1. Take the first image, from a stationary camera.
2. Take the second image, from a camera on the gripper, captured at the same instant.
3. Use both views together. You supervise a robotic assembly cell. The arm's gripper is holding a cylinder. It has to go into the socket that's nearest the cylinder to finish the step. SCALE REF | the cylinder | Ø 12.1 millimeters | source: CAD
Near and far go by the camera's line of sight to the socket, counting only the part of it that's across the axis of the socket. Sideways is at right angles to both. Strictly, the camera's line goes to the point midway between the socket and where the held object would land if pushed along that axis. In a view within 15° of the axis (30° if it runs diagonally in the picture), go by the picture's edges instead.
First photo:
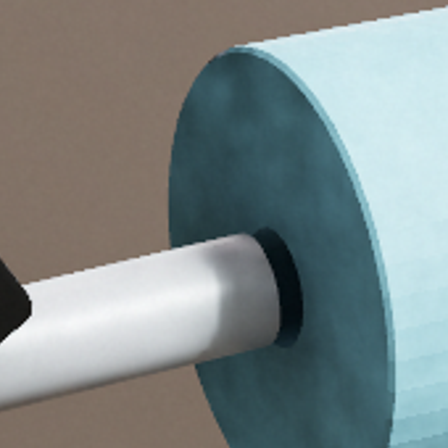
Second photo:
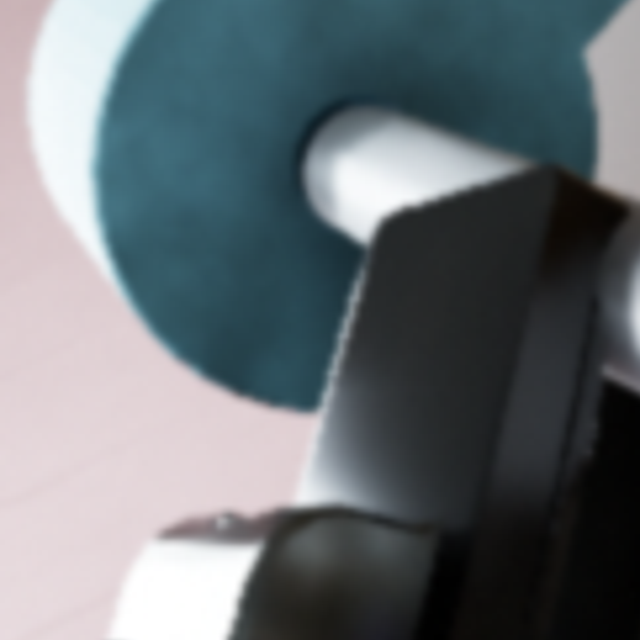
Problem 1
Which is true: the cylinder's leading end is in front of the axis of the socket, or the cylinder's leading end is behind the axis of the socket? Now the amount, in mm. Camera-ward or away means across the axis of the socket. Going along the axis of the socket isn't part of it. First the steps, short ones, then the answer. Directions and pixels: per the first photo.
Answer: The first photo: leading end at (257, 288), socket at (274, 287)
The second photo: leading end at (362, 167), socket at (359, 162)
Let g be the gap along the axis, d the offset away from the first photo's camera, and s the offset downward in the first photo
s ≈ -0.3 mm
In the first photo it looks 1.8 mm out along the axis: 0.91 g + 0.42 d = 1.8
In the second photo it looks 0.5 mm out along the axis: 0.38 g + 0.92 d - 0.02 s = 0.5
Solving: g = 2.1 mm, d = -0.3 mm
So: 0.3 mm in front
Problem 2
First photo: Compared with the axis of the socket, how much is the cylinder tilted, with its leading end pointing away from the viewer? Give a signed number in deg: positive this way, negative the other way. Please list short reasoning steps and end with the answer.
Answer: If it were straight, the cylinder would be seen about 65° from end-on
It's seen about 69° from end-on
Its rear end leans 69 - 65 = 4° away from the viewer, so its leading end points toward the viewer
So: -4
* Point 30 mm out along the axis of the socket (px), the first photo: (15, 342)
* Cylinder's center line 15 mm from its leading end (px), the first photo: (126, 320)
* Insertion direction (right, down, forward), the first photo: [0.86, -0.17, 0.48]
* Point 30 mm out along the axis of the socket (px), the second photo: (488, 233)
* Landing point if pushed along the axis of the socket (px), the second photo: (355, 163)
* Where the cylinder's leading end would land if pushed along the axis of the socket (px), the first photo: (275, 284)
